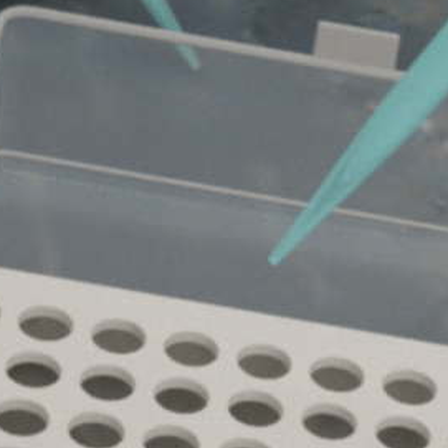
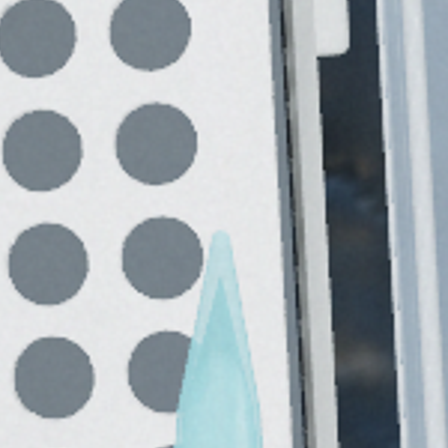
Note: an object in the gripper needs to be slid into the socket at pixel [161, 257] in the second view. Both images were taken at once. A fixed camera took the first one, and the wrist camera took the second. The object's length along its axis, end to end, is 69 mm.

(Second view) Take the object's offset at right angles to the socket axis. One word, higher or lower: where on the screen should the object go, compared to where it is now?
lower

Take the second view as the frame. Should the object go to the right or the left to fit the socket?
It should go to the left.

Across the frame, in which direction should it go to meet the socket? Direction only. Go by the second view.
left

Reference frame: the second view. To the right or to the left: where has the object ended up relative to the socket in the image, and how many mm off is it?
To the right, 5.9 mm

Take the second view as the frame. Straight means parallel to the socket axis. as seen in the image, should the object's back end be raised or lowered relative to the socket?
it should be raised.

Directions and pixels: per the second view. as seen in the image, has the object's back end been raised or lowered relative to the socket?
it's been lowered.

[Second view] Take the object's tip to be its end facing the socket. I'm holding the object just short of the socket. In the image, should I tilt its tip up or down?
Down
